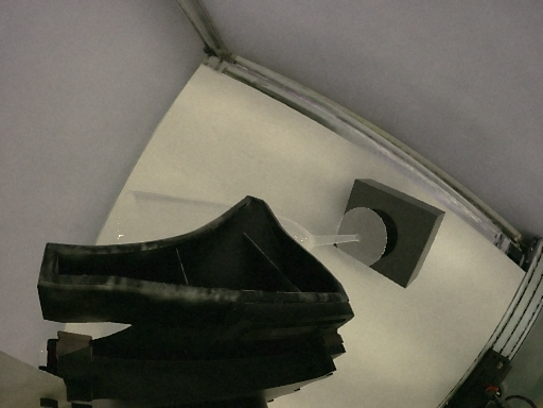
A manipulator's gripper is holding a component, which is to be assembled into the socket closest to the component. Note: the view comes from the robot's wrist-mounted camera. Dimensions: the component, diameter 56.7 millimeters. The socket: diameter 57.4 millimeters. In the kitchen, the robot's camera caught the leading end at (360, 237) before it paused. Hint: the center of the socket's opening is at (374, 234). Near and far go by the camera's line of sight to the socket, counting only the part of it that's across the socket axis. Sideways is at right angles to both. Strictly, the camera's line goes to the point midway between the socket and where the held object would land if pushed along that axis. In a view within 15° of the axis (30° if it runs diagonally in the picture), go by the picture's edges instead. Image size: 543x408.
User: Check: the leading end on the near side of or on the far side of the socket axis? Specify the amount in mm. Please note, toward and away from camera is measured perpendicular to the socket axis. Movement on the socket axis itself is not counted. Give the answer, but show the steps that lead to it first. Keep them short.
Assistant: Leading end at (360, 237), socket at (374, 234)
Gap along the axis ≈ 54.5 mm
Pushed straight in, it lands at (383, 228)
Its miss has a component of 9.9 px to the near side
Scale that way ≈ 0.79 px/mm
Offset = 9.9 / 0.79 = 12.5 mm
So: Near side, 12.5 mm
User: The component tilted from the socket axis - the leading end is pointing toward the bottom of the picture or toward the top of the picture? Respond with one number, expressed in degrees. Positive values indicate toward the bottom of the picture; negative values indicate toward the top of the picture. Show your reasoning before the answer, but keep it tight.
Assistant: Leading end at (360, 237)
50 mm back along its center line: (330, 239)
If it were straight, that would be at (331, 247)
The difference has a component of 7.9 px toward the top of the picture
At about 1.22 px/mm, that's 7.9 / 1.22 = 6.5 mm
Its rear end leans asin(6.5 / 50) = 7° that way, so its leading end points toward the bottom of the picture
So: 7
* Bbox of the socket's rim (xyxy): [353, 208, 397, 258]
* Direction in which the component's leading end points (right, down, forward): [0.74, 0.05, 0.67]
